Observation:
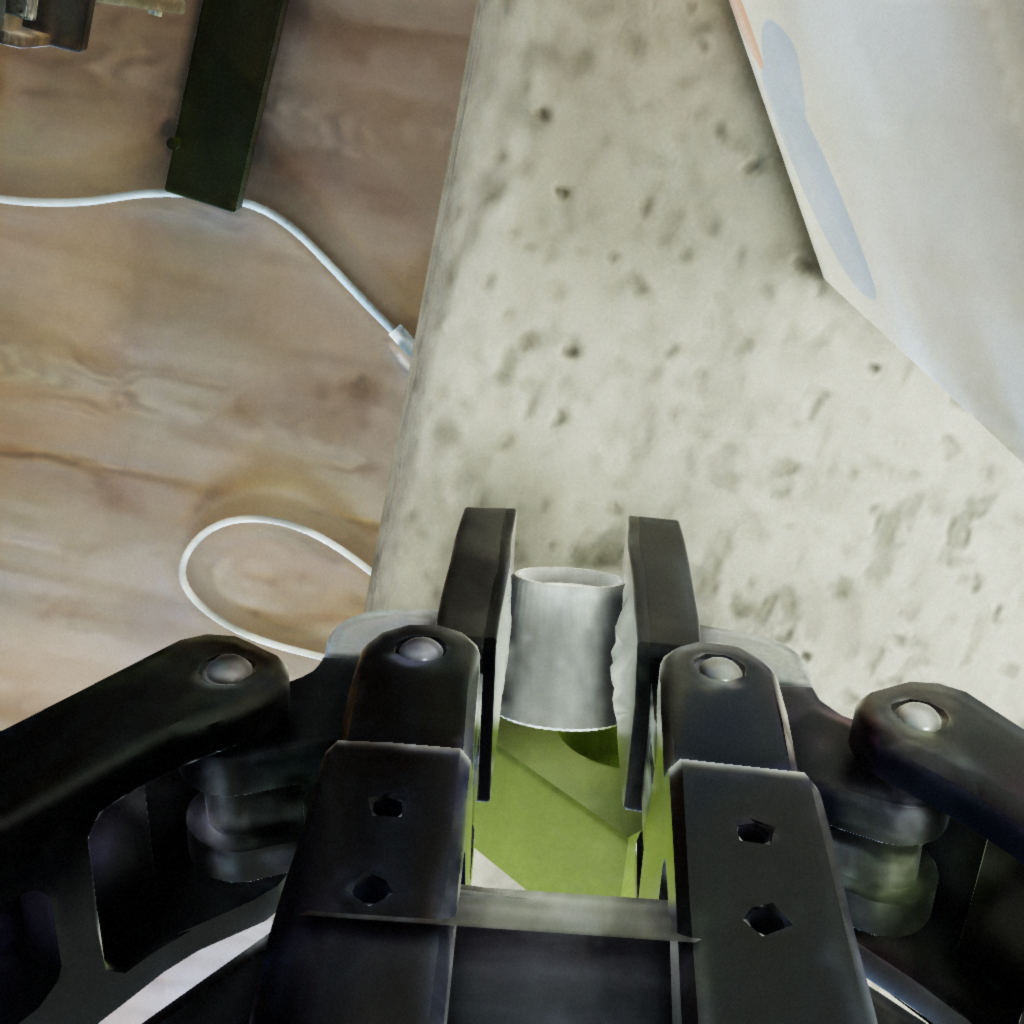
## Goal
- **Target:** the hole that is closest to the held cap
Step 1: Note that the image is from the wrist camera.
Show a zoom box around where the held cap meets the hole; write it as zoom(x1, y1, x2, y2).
zoom(180, 460, 700, 980)
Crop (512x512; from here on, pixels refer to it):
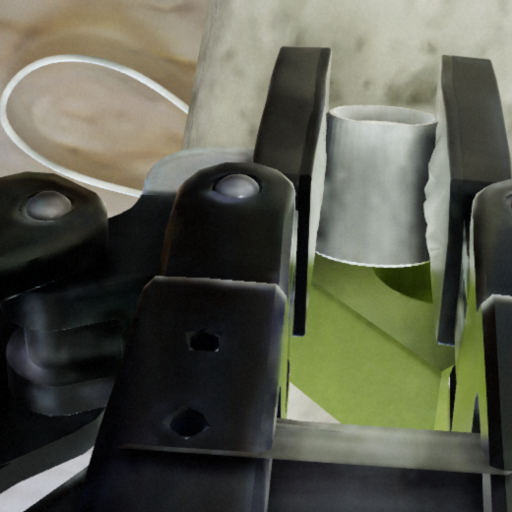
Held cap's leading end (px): (373, 248)
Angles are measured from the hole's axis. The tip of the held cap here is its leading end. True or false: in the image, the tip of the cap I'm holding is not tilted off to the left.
True
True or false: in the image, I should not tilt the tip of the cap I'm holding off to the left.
False
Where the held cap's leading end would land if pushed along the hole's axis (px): (368, 298)
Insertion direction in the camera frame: [-0.08, 0.93, 0.37]
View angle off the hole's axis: 58°
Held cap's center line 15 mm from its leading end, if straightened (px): (384, 146)
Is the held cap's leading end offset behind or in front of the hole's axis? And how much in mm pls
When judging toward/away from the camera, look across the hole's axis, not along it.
In front, 10.8 mm
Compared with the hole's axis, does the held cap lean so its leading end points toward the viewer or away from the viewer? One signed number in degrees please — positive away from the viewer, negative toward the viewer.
-15
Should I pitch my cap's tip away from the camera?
Yes.
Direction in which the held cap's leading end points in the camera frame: [-0.06, 0.99, 0.12]
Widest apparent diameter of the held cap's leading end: 137 px
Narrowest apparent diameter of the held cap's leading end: 38 px
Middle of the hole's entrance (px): (441, 265)
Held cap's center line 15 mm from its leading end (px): (381, 137)
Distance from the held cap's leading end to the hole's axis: 14.3 mm
